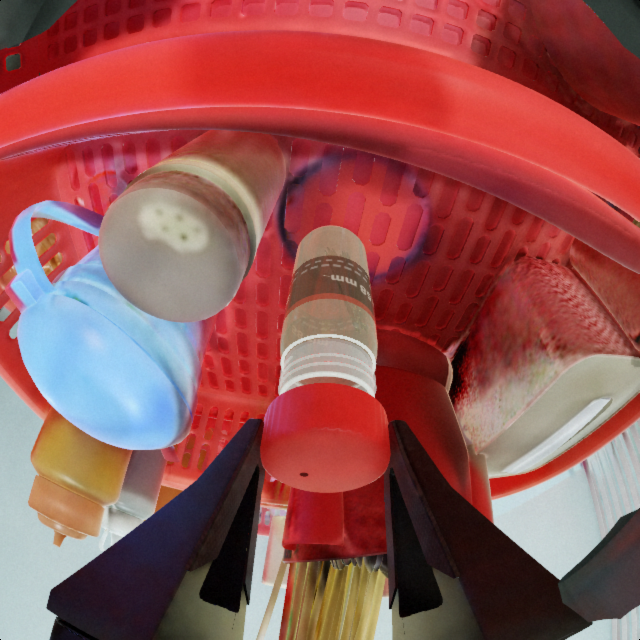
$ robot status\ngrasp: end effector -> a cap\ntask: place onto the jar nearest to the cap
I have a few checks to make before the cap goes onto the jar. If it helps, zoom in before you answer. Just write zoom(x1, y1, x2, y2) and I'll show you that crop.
zoom(230, 350, 420, 540)
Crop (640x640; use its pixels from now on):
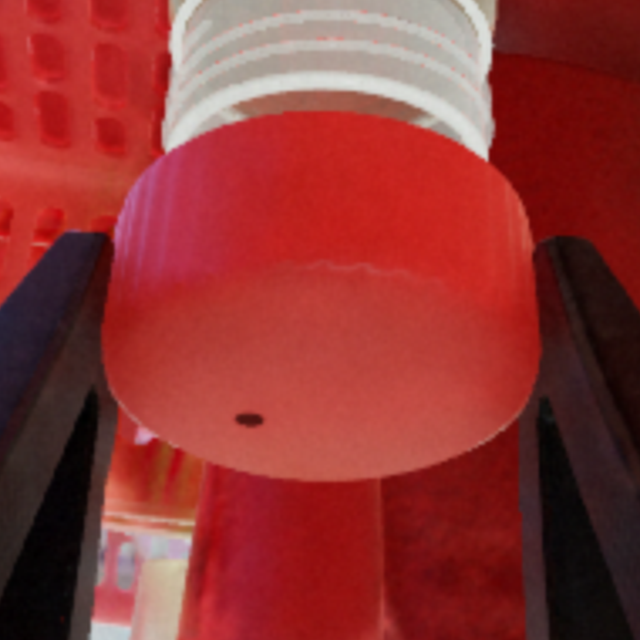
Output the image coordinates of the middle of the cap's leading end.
(323, 255)
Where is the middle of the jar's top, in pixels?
(326, 176)
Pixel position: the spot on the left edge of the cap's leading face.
(118, 245)
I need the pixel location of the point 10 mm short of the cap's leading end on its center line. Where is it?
(321, 334)
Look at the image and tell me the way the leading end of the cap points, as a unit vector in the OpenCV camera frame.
[0.03, -0.54, 0.84]
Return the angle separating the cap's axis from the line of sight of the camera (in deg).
52
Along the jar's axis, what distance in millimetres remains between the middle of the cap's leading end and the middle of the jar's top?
8.4 mm
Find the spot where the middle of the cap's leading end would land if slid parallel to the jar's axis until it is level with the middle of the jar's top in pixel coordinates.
(325, 187)
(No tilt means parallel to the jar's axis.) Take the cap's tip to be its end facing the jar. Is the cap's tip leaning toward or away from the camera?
It's leaning away from the camera.
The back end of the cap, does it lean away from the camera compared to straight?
No
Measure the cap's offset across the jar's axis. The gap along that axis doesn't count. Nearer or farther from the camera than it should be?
farther
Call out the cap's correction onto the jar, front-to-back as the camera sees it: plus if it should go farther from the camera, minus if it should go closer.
-2.3 mm
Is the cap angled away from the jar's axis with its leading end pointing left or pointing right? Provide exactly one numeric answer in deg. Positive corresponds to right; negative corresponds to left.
-1
